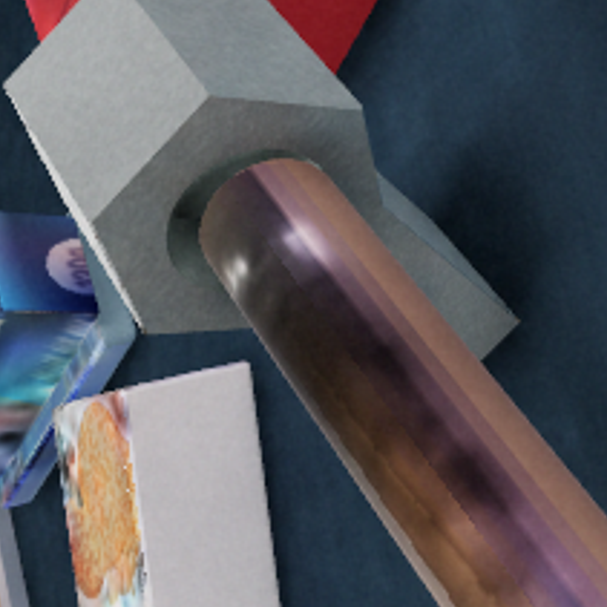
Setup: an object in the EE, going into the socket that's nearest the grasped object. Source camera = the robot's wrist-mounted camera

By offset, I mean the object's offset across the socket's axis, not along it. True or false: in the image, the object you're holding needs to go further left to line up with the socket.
True
